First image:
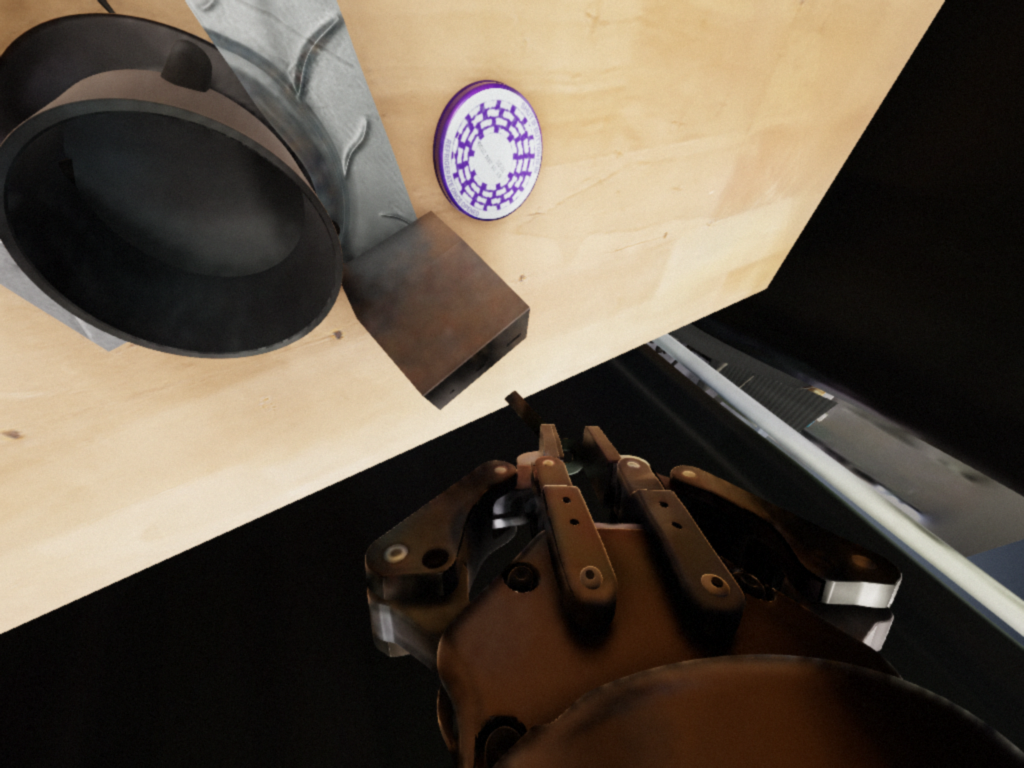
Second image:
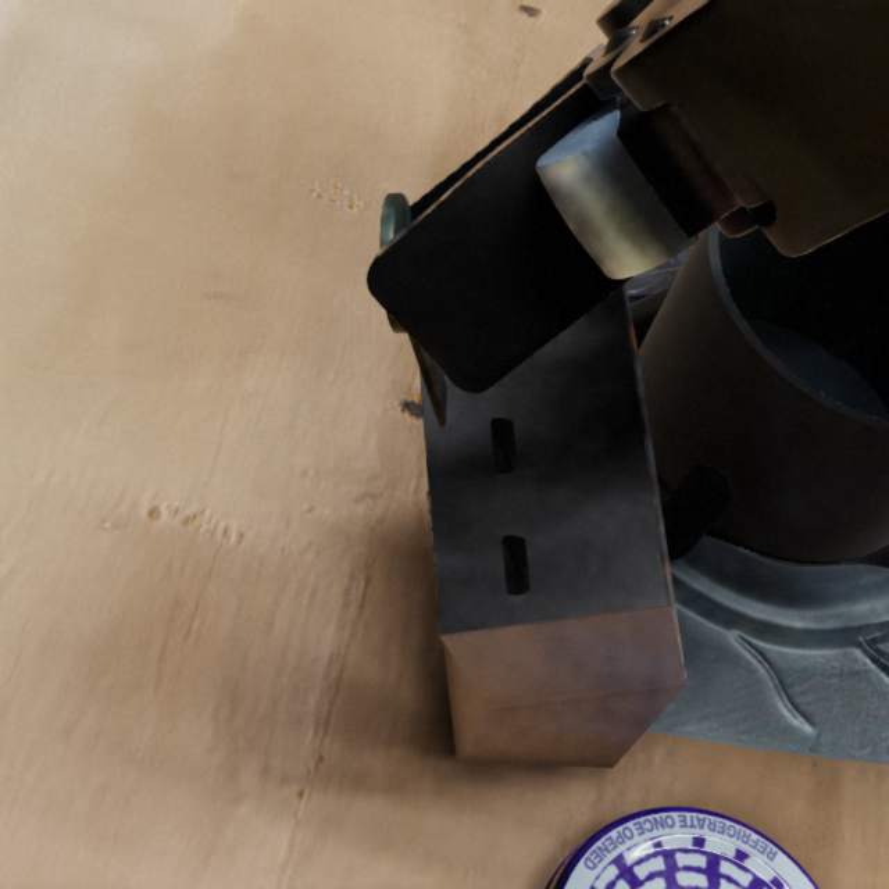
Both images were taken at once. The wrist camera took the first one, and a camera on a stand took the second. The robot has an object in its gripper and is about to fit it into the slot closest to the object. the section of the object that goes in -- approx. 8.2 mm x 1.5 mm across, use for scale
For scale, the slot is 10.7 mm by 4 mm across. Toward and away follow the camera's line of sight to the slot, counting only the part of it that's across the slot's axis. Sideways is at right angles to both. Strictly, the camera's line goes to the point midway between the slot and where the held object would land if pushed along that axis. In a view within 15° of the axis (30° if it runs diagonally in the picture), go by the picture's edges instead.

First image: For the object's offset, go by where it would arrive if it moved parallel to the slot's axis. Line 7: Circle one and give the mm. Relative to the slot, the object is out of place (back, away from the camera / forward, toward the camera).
Back, away from the camera, 6.7 mm
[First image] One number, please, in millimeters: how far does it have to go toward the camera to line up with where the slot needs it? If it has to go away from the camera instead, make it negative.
+6.7 mm
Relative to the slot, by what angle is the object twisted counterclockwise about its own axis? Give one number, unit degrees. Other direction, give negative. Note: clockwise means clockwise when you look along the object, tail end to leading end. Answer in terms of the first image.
-6
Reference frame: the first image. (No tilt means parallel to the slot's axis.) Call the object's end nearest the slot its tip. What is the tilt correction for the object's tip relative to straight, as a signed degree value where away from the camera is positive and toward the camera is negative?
-4°
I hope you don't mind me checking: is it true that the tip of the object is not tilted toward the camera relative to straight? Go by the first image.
Yes
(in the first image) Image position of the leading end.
(509, 394)
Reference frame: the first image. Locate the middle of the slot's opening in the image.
(483, 365)
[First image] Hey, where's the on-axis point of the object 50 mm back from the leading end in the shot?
(574, 464)
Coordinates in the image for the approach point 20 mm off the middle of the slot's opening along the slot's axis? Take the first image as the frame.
(508, 392)
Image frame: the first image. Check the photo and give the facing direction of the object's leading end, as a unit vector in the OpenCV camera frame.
[-0.66, -0.71, 0.24]
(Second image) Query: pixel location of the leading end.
(443, 407)
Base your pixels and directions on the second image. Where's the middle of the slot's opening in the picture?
(503, 445)
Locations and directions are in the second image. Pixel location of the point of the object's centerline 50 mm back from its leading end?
(393, 243)
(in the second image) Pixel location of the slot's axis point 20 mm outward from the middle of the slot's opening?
(483, 396)
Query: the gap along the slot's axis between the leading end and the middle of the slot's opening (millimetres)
19.9 mm
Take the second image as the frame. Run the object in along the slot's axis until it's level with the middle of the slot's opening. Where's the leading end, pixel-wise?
(466, 455)
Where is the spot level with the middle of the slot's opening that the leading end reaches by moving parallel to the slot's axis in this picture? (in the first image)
(485, 367)
